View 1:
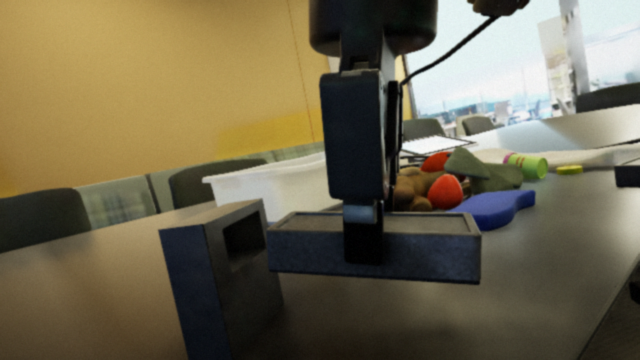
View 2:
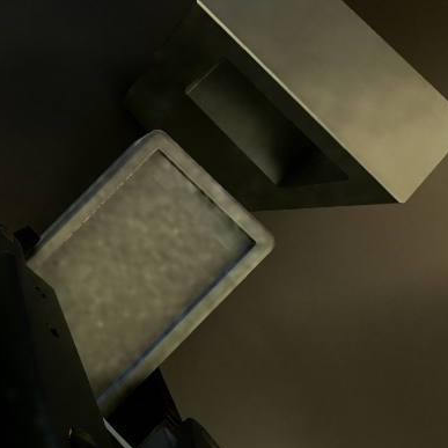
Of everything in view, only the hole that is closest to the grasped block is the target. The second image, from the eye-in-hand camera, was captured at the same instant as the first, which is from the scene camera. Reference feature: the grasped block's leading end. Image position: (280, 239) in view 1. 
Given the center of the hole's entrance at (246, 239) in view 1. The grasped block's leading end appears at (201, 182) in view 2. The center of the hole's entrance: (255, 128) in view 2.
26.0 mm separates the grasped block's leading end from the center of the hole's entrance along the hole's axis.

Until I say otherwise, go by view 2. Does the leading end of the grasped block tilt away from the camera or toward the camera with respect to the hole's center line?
toward
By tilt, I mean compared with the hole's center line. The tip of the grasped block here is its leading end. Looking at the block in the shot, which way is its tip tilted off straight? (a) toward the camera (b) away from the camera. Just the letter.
a
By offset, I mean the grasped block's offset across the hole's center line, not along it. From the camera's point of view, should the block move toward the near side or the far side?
Toward the near side.
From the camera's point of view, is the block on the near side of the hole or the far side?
The far side.
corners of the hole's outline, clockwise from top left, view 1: (221, 228), (258, 210), (266, 248), (231, 273)
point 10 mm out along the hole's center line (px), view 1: (258, 237)
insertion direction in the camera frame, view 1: [-0.93, 0.15, 0.32]
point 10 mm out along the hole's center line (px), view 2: (236, 148)
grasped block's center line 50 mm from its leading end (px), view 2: (96, 288)
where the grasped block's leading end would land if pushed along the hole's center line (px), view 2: (251, 132)
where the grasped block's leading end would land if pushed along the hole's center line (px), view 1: (247, 242)
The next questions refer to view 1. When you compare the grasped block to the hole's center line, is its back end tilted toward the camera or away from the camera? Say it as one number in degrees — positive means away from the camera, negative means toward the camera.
4
